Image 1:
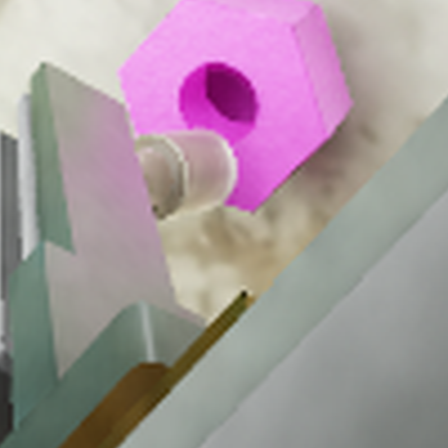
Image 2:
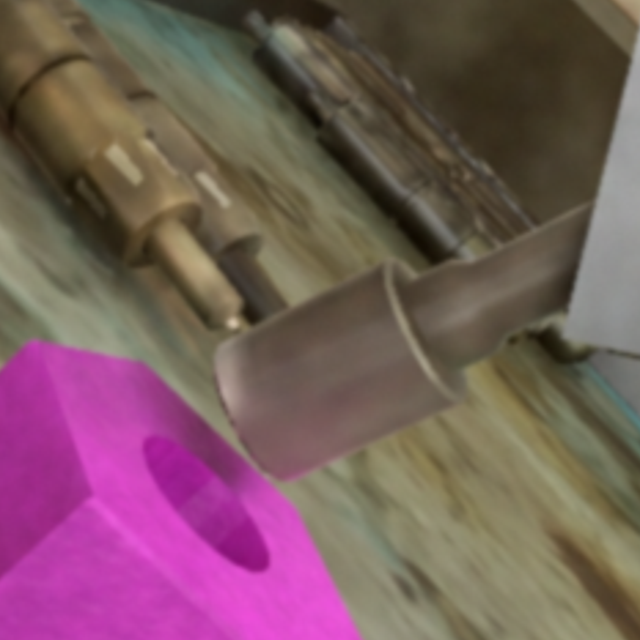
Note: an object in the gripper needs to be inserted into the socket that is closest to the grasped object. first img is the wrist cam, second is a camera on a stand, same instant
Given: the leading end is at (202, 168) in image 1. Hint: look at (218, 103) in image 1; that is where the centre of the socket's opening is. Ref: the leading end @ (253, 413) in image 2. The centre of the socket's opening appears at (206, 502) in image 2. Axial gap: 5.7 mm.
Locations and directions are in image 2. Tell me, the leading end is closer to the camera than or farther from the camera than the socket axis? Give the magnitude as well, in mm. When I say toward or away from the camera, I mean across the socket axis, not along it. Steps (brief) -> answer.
Image 2: leading end at (253, 413), socket at (206, 502)
Image 1: leading end at (202, 168), socket at (218, 103)
Let g be the gap along the axis, d the offset away from image 2's camera, and s the offset downward in image 2
s ≈ -3.1 mm
In image 2 it looks 8.4 mm out along the axis: 0.95 g + 0.31 d = 8.4
In image 1 it looks 9.1 mm out along the axis: 0.38 g + 0.84 d + 0.39 s = 9.1
Solving: g = 5.7 mm, d = 9.7 mm
So: farther, 9.7 mm
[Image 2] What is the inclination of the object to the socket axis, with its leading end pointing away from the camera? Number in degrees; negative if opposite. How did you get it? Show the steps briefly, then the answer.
If it were straight, the object would be seen about 75° from end-on
It's seen about 71° from end-on
Its tail end leans 75 - 71 = 4° closer to the camera, so its leading end points farther from the camera
So: 4
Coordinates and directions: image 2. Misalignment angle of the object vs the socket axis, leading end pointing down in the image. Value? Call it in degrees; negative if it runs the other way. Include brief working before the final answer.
Leading end at (253, 413)
30 mm back along its center line: (574, 257)
If it were straight, that would be at (518, 175)
The difference has a component of 98.3 px down in the image
At about 12.35 px/mm, that's 98.3 / 12.35 = 8.0 mm
Its tail end leans asin(8.0 / 30) = 15° that way, so its leading end points up in the image
So: -15
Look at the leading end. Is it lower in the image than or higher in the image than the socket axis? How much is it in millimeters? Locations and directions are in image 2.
higher, 3.1 mm
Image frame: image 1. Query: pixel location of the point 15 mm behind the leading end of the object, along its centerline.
(157, 175)
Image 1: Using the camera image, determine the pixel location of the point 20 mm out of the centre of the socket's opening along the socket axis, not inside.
(182, 133)
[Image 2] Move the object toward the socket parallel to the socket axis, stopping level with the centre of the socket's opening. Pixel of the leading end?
(207, 454)
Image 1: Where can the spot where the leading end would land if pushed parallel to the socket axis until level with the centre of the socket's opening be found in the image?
(212, 159)
